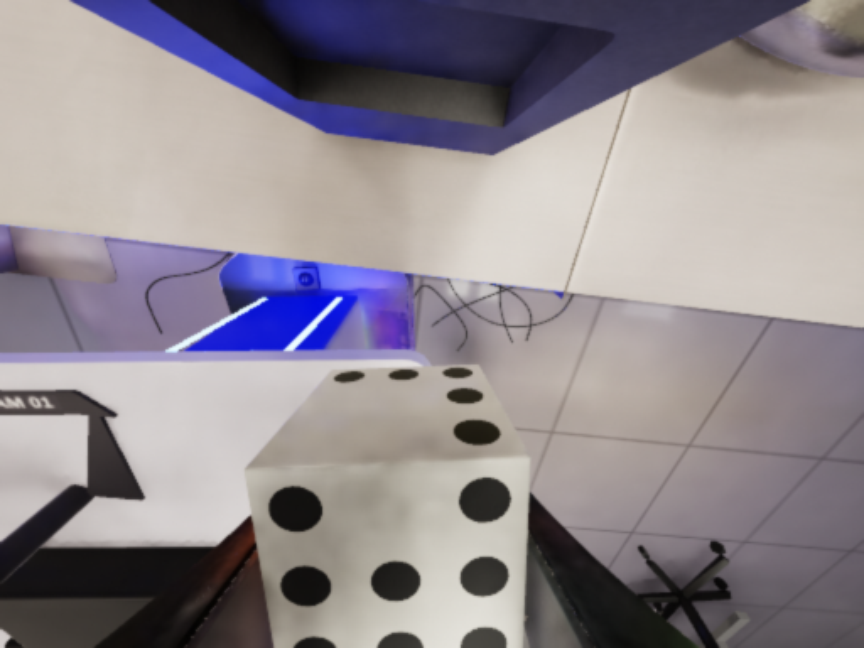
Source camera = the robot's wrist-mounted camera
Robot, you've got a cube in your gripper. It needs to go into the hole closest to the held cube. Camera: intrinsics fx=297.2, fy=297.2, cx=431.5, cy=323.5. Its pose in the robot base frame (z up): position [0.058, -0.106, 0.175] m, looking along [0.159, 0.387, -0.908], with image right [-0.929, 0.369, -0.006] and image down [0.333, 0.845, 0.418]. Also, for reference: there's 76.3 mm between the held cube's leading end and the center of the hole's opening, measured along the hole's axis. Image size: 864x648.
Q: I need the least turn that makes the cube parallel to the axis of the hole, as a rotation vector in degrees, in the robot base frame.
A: [-12, 6, -8]

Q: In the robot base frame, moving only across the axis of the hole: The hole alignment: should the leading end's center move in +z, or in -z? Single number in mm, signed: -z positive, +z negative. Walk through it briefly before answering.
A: Move right ≈ -7.2 mm, along [-0.88, 0.47, -0.10]
Move away from the camera ≈ 9.5 mm, along [0.09, -0.05, -0.99]
z: -7.2 × -0.1 + 9.5 × -0.99 = -8.7 mm
=> +8.7

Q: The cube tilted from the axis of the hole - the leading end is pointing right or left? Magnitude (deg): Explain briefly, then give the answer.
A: Leading end at (399, 398)
50 mm back along its center line: (407, 541)
If it were straight, that would be at (390, 507)
The difference has a component of 16.7 px right
At about 2.91 px/mm, that's 16.7 / 2.91 = 5.7 mm
Its rear end leans asin(5.7 / 50) = 7° that way, so its leading end points left
=> Left, 7°

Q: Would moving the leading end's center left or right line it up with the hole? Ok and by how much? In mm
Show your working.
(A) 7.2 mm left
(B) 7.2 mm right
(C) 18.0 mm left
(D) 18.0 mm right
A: Leading end at (399, 398), hole at (390, 80)
Gap along the axis ≈ 76.3 mm
Pushed straight in, it lands at (427, 71)
Its miss has a component of 36.7 px right
Scale that way ≈ 5.09 px/mm
Offset = 36.7 / 5.09 = 7.2 mm
=> A

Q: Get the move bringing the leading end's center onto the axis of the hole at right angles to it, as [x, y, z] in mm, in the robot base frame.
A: [7.2, -3.8, -8.7]

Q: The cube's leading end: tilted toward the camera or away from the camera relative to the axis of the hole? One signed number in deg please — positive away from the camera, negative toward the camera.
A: +14

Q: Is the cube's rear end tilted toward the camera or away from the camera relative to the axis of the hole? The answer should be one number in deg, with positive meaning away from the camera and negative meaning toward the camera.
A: -14

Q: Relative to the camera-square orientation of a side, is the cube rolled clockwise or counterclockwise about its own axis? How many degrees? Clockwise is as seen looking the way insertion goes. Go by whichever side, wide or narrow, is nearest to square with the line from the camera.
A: Counterclockwise, 6°

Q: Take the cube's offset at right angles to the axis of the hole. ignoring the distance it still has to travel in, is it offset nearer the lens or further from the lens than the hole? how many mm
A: nearer the lens, 9.5 mm
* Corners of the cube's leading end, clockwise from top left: (330, 368), (479, 362), (532, 455), (240, 468)
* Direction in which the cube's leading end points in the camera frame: [-0.03, -0.98, -0.19]
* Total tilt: 16°
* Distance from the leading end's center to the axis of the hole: 11.9 mm
